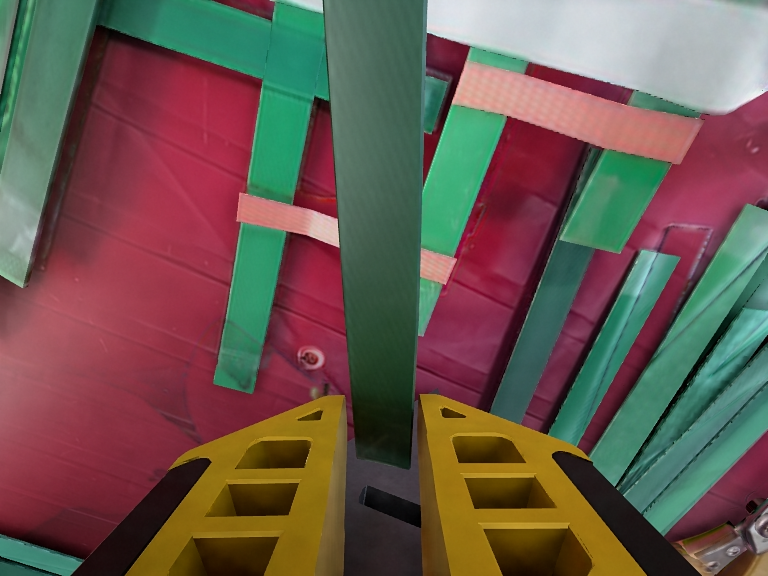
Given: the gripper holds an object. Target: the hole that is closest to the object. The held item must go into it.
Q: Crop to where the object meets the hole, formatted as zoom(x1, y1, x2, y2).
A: zoom(230, 226, 580, 576)
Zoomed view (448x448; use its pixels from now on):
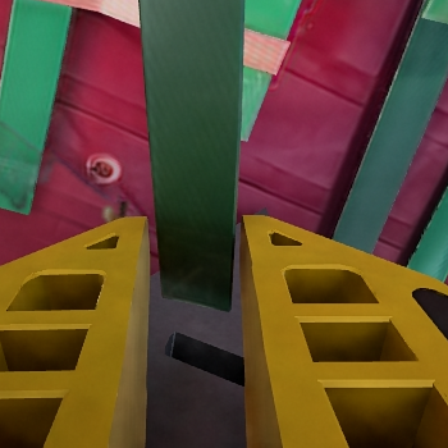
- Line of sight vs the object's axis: 37°
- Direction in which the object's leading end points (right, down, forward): [0.04, 0.87, 0.50]
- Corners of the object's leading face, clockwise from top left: (163, 290), (232, 310), (229, 317), (160, 297)
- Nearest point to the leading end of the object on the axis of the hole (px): (225, 278)
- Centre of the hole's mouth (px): (209, 358)
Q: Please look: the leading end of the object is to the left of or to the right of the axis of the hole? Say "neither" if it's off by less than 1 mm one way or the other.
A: Left
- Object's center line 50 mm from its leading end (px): (183, 77)
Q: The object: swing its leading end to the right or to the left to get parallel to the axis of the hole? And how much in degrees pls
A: Left, 9°
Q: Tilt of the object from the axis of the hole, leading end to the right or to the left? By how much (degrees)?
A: Right, 9°
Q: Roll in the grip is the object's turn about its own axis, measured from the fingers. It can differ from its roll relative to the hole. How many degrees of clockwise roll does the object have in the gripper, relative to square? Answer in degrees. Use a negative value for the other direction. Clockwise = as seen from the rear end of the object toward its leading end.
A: +20
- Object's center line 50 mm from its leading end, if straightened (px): (240, 63)
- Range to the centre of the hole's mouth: 13.3 cm
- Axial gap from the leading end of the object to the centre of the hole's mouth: 23 mm
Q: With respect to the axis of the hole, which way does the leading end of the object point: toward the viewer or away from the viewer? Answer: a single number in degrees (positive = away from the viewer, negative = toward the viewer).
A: +9
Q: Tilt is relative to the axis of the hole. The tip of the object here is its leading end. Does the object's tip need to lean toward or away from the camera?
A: It needs to lean toward the camera.
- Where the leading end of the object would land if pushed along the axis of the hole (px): (180, 386)
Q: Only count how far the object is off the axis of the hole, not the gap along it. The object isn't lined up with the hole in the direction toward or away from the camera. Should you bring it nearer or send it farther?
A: Farther
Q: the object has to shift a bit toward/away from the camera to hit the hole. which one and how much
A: away, 8 mm
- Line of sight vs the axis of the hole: 40°
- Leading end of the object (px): (195, 303)
